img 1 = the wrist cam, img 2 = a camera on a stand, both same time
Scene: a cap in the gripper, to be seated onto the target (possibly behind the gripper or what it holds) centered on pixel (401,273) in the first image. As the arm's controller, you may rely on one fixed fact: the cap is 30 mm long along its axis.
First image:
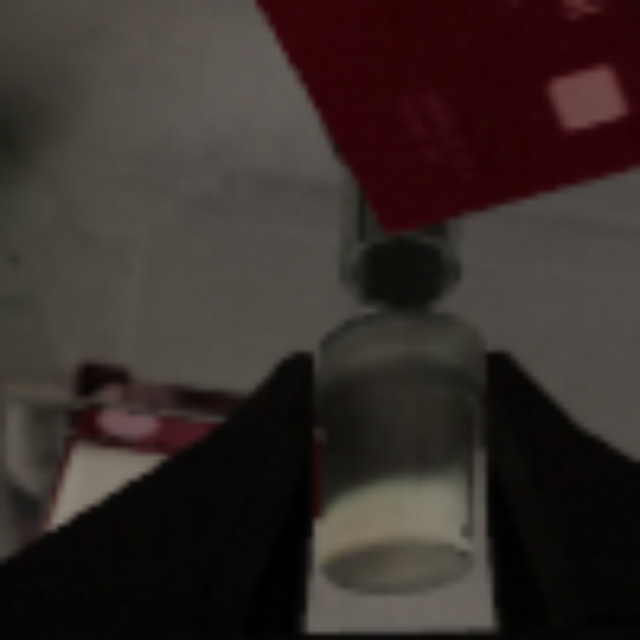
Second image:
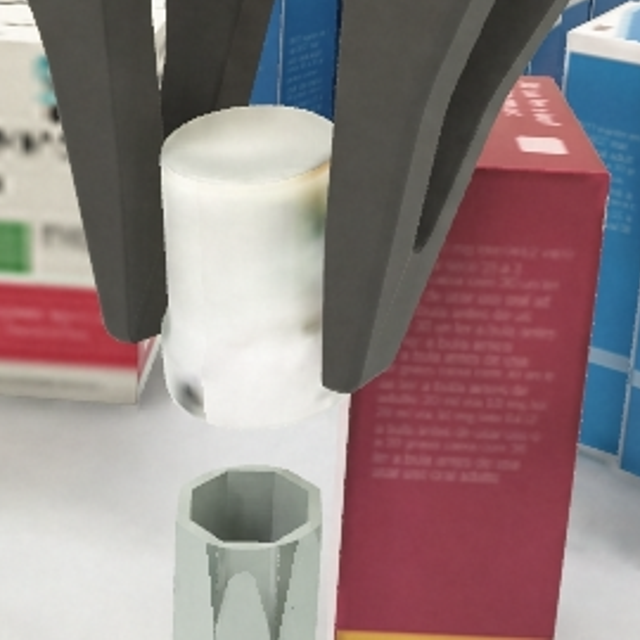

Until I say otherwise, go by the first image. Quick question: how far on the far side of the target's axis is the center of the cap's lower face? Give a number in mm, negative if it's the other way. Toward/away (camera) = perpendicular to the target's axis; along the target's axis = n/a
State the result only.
-2.8

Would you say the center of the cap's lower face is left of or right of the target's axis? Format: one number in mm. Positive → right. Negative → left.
0.0

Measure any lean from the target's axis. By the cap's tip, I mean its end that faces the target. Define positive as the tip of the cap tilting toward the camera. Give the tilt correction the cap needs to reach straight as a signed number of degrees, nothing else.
-11

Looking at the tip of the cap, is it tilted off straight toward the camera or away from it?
Toward

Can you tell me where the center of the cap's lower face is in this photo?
(401, 346)

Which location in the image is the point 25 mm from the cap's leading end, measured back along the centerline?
(398, 533)

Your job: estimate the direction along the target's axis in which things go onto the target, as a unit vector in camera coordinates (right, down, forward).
[-0.02, -0.66, 0.75]

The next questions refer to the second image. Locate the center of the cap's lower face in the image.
(266, 371)

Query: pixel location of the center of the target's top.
(250, 505)

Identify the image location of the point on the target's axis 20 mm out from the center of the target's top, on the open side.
(257, 346)

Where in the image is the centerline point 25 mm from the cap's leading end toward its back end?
(254, 180)

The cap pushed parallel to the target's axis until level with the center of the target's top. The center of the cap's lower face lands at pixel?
(261, 491)

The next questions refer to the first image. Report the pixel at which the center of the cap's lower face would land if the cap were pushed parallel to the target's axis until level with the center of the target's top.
(401, 259)

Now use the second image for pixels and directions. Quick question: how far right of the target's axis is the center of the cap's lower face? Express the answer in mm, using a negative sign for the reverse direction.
1.1

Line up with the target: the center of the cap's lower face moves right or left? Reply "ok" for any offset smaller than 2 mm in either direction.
ok
